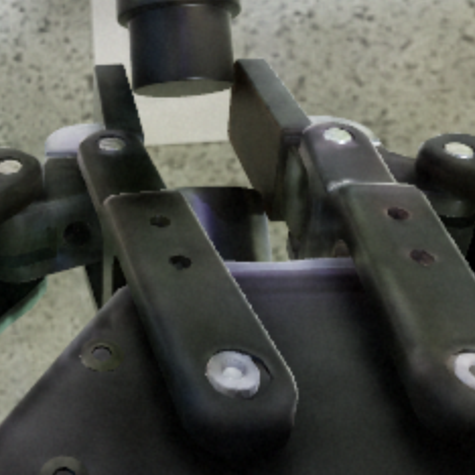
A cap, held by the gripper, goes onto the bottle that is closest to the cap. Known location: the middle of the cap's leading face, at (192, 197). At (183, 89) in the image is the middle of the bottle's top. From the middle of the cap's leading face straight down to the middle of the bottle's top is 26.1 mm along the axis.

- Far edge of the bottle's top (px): (183, 97)
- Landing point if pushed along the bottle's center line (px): (184, 80)
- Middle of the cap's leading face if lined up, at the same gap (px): (190, 198)

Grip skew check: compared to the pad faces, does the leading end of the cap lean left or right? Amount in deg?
Hard to tell from this view: probably between 12° left and 22° right. I'd look again from closer, or from another side.

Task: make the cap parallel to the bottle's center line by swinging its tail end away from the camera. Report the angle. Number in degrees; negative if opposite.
7

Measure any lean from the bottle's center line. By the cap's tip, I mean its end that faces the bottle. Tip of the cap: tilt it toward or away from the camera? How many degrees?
Toward, 7°

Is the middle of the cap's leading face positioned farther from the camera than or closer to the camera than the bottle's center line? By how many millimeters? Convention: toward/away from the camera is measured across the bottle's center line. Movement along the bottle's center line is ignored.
Can't tell exactly from this view: somewhere between 22.0 mm closer and 10.0 mm closer. I'd look again from closer, or from another side.
